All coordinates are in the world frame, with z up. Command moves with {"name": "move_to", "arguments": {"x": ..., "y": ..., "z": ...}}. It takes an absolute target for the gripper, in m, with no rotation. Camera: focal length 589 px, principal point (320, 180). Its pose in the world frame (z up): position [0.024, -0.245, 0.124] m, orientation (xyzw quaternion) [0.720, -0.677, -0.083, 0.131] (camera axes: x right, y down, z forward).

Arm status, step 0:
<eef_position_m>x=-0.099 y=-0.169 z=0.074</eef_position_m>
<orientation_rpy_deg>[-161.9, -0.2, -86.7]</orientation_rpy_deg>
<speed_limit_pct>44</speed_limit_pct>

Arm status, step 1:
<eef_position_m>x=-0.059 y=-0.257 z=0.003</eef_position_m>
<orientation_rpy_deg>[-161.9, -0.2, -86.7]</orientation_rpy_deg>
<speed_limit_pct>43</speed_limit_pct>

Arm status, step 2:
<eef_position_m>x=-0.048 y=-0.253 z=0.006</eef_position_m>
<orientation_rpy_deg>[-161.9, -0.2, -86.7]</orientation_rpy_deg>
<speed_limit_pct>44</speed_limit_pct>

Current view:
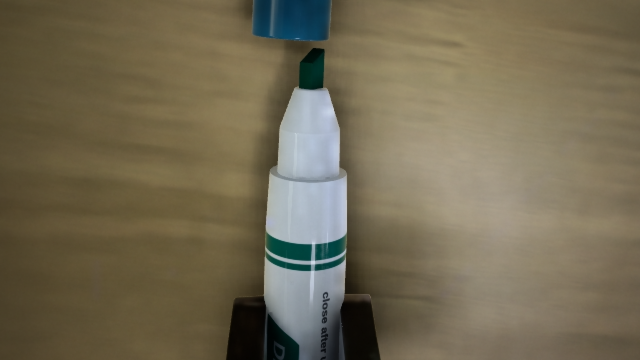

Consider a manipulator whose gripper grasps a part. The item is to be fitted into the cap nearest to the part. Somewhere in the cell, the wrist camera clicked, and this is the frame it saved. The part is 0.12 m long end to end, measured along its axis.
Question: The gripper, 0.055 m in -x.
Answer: {"name": "move_to", "arguments": {"x": -0.103, "y": -0.253, "z": 0.006}}

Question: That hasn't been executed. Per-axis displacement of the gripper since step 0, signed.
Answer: x=0.051 y=-0.084 z=-0.068
